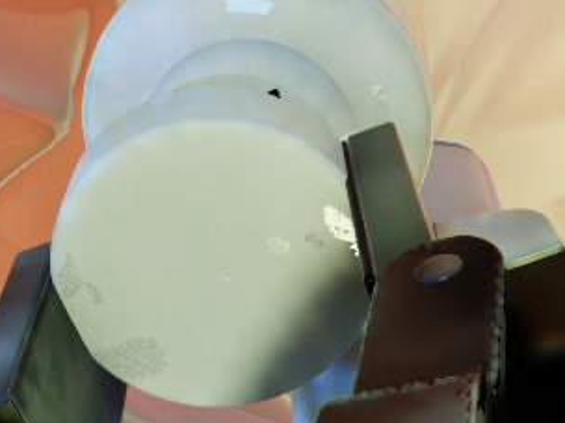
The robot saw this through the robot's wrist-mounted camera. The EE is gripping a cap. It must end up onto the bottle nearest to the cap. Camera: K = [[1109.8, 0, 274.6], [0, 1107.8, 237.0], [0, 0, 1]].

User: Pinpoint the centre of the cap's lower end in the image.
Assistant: (218, 232)

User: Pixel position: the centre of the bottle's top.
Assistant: (236, 182)

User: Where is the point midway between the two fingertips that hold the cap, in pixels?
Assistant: (231, 251)

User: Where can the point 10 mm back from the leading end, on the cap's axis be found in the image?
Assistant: (215, 269)

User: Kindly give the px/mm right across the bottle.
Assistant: 7.2

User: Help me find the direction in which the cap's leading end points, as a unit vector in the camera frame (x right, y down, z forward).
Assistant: [-0.02, -0.45, 0.89]

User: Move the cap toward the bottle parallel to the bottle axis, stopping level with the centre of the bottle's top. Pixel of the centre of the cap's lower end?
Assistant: (232, 192)

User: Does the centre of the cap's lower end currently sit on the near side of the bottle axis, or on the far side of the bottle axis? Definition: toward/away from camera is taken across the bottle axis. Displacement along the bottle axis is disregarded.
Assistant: far side

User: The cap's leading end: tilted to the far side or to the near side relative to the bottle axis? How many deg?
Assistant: 0°

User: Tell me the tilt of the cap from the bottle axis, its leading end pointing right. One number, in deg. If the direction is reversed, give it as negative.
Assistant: -7
